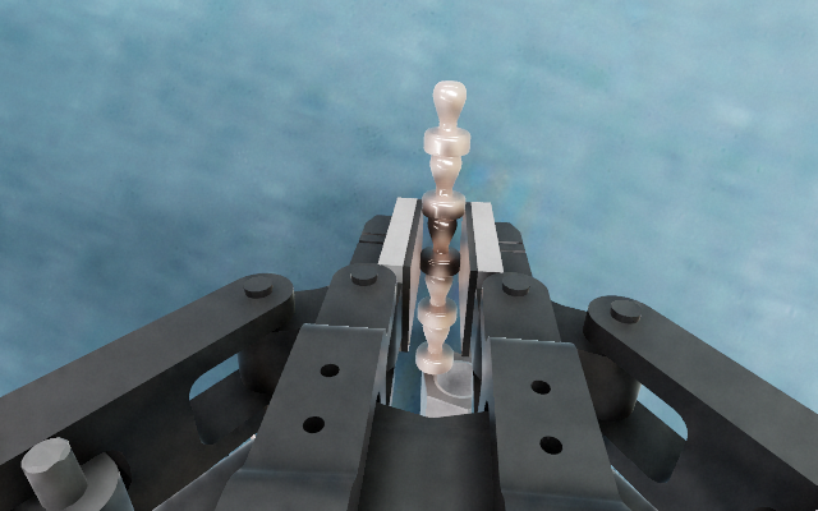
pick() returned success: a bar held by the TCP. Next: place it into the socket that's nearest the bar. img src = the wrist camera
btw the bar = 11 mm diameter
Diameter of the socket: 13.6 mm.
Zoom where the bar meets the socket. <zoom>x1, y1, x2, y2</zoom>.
<zoom>340, 270, 520, 450</zoom>
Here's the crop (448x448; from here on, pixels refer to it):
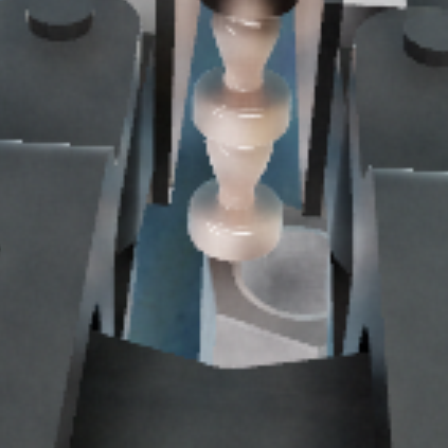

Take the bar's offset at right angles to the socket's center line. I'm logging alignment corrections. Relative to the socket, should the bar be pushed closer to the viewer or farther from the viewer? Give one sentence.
It should be pushed closer to the viewer.

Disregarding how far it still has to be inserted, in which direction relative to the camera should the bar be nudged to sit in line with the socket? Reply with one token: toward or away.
toward

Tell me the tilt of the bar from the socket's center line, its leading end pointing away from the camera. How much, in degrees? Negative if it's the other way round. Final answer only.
-3.5

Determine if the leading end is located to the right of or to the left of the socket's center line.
left

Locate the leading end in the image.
(234, 234)

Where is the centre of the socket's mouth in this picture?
(298, 271)

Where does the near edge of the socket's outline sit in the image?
(297, 314)

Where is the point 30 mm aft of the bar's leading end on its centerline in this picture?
(247, 14)

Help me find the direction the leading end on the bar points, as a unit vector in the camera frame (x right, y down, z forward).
[-0.02, 0.89, 0.45]

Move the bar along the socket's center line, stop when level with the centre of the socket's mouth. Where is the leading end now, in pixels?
(233, 241)
